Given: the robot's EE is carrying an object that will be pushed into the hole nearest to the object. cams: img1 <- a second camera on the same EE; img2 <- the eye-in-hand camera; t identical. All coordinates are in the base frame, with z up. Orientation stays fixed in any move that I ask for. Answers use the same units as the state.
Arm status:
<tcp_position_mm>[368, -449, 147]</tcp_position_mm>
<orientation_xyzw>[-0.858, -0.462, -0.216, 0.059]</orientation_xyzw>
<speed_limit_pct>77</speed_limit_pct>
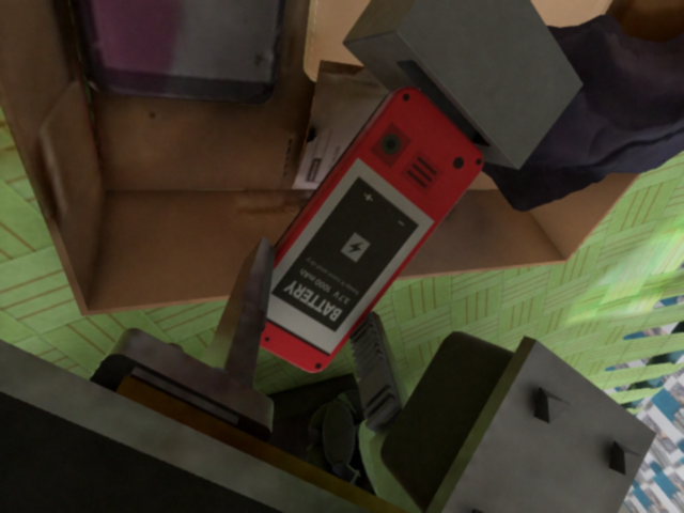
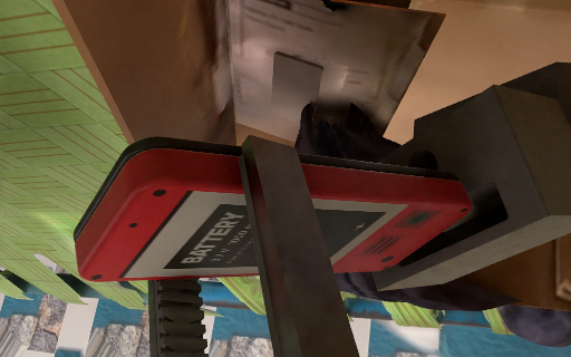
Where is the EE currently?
[368, -449, 147]
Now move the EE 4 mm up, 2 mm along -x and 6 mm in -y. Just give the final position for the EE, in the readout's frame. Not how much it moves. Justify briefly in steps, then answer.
Now at [368, -449, 147]
Move by [-2, -6, 4]
x: 368 - 2 = 366
y: -449 - 6 = -455
z: 147 + 4 = 151
Answer: [366, -455, 151]
